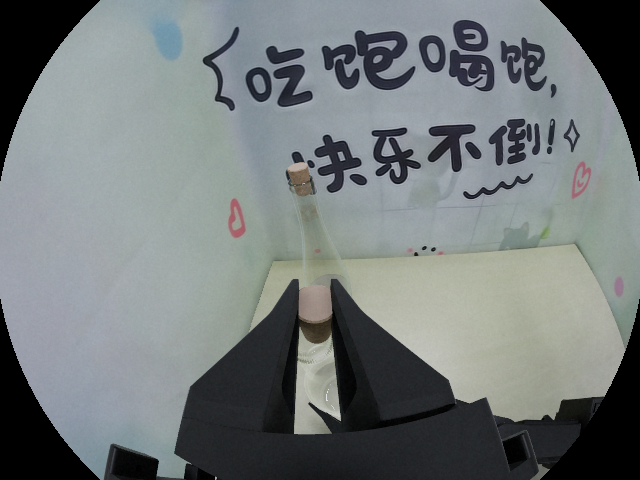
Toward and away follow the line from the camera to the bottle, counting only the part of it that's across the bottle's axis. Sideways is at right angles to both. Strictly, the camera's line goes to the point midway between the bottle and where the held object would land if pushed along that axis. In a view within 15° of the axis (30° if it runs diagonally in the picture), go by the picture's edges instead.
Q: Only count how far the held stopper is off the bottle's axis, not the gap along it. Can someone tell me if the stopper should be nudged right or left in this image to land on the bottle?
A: It should be nudged left.
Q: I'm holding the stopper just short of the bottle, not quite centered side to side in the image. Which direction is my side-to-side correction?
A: Leftward.
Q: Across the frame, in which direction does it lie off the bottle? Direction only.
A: right
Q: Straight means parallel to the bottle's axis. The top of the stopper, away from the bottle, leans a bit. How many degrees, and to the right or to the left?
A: 9° to the right
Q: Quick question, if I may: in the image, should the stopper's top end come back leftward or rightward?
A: It should come back 9° leftward.
